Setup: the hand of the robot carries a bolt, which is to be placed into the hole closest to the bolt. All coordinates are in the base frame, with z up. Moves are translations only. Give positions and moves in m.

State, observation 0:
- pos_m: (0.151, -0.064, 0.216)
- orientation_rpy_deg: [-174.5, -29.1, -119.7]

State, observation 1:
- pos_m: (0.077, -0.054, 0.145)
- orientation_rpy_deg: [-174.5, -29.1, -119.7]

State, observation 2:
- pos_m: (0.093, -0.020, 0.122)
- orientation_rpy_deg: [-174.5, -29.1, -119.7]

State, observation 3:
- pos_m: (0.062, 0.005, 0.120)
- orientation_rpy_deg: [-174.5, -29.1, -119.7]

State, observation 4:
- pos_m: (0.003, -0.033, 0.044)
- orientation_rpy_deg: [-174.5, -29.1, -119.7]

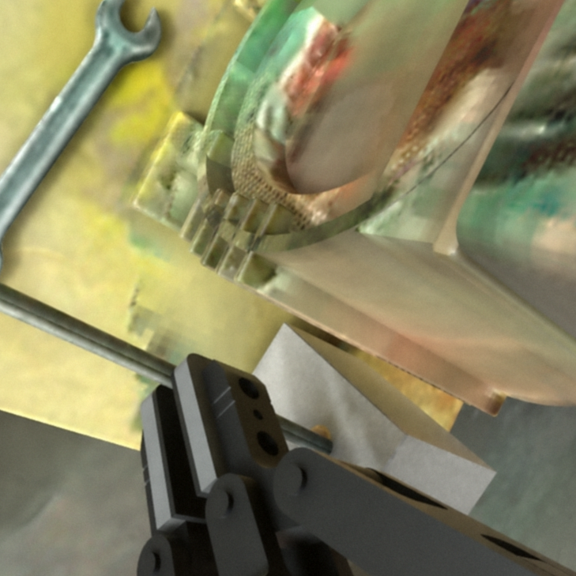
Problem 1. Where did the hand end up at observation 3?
(0.062, 0.005, 0.120)

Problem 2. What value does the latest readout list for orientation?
[-174.5, -29.1, -119.7]

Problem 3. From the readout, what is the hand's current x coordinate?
0.003
